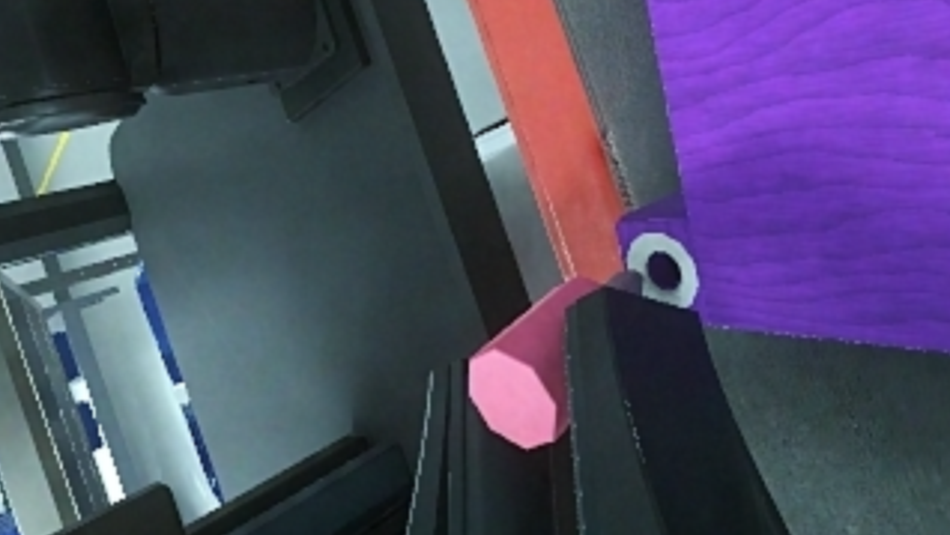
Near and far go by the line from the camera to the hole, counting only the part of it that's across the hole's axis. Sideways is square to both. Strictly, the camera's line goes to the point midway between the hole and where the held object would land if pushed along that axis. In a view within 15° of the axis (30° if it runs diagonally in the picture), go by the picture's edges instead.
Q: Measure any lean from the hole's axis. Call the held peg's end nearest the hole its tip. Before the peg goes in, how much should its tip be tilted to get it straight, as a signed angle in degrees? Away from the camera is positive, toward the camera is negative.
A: -5°

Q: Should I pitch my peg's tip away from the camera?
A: No.

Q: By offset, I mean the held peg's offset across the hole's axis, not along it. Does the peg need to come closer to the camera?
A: Yes.

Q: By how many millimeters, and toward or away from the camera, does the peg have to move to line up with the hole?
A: 4 mm toward the camera.

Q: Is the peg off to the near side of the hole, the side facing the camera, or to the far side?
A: far

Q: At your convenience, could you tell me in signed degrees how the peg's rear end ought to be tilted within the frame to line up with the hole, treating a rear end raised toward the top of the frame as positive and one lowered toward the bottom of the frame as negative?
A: +9°

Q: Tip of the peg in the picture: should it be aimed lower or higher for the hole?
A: lower

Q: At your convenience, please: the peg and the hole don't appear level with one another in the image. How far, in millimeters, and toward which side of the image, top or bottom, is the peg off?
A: Toward the top, 2 mm
